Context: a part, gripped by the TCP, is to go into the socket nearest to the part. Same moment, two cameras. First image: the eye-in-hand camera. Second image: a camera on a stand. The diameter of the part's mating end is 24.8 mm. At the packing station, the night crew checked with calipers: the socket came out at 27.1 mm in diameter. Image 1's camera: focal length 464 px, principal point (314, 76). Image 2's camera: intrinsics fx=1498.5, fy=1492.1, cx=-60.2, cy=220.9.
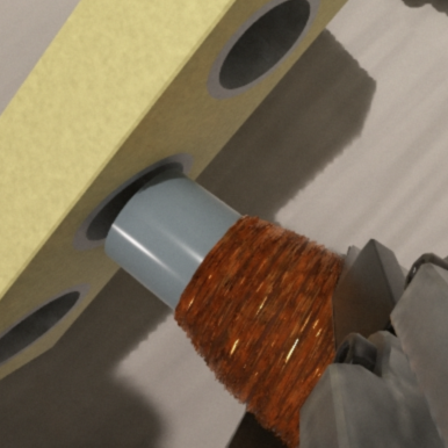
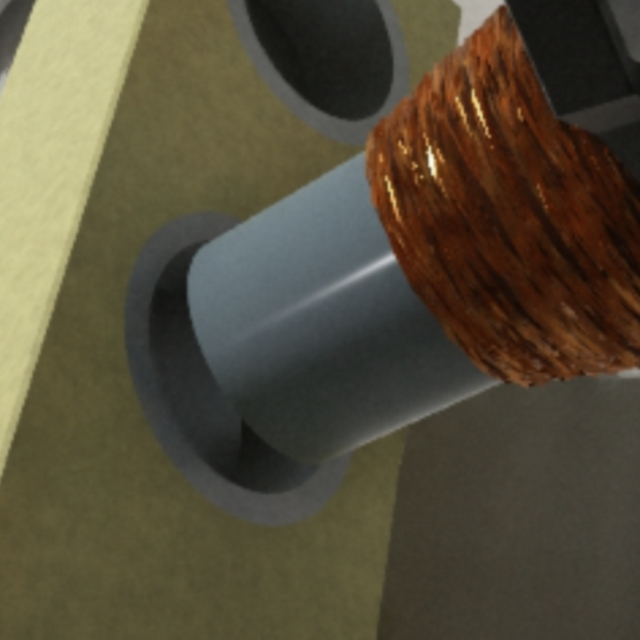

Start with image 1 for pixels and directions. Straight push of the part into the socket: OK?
No. Swing the part's tail end 11.5° to the left and 5.5° away from the viewer, pivoting on its leading end. Then slide it straight in.
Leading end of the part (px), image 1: (146, 211)
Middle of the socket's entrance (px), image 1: (138, 200)
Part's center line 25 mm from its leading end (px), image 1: (225, 273)
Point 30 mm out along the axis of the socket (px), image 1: (215, 296)
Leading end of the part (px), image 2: (269, 349)
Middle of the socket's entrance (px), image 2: (246, 363)
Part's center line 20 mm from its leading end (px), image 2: (438, 261)
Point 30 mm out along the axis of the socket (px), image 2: (494, 275)
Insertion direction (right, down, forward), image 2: [-0.58, 0.33, 0.75]
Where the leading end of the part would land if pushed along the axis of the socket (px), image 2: (242, 358)
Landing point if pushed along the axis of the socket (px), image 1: (137, 200)
